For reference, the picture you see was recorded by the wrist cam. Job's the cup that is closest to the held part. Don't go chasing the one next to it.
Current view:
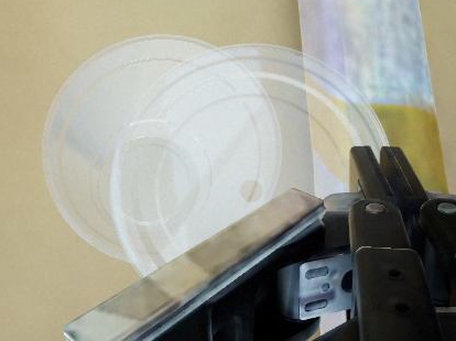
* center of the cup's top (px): (170, 141)
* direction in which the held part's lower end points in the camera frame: [0.00, -0.02, 1.00]
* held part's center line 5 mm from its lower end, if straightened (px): (256, 183)
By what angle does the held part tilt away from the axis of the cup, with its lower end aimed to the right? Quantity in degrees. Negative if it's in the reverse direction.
16.1
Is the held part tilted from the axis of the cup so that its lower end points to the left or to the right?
right
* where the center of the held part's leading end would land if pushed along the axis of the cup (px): (234, 196)
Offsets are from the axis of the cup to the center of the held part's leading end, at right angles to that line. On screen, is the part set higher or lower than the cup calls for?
lower
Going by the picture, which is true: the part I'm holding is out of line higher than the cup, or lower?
lower
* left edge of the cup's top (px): (42, 133)
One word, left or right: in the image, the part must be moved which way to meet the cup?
left
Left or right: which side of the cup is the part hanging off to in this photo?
right
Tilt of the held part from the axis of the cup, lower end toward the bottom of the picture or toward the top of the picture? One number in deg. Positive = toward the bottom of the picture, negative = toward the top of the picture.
-21.6
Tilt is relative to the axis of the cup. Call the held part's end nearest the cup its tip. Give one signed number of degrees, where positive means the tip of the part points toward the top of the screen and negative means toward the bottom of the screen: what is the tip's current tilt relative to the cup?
21.6
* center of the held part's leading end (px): (252, 185)
